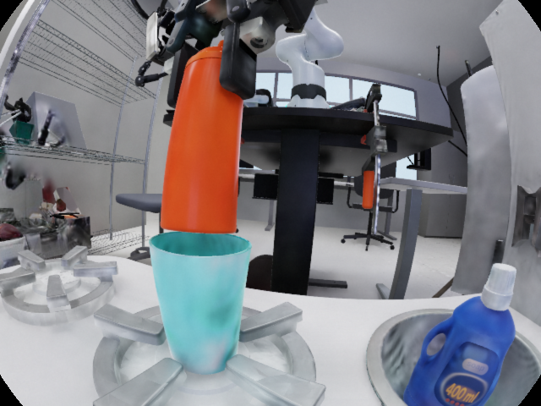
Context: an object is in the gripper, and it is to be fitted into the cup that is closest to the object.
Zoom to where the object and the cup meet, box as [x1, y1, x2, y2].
[0, 0, 330, 330]
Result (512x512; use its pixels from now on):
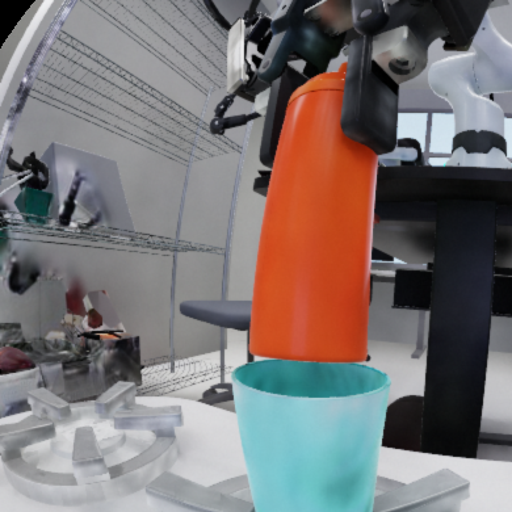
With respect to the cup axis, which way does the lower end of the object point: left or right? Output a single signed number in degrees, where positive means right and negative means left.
-1.4
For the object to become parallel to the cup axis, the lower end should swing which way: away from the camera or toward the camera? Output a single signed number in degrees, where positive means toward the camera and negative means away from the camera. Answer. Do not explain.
-8.8
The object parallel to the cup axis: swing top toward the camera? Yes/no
yes
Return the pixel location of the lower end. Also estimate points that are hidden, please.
(307, 358)
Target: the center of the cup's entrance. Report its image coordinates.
(311, 374)
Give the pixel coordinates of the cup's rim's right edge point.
(385, 375)
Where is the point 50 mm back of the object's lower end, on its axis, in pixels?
(323, 200)
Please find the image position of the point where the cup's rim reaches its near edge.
(311, 398)
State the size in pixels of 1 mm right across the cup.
3.3
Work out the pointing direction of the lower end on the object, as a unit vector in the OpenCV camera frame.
[-0.05, 0.99, -0.10]
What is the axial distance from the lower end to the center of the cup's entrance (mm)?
4.8 mm
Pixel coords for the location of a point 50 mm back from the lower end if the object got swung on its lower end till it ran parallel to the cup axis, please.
(320, 192)
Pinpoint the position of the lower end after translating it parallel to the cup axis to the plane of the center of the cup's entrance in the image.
(307, 374)
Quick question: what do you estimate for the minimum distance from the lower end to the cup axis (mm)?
1.1 mm
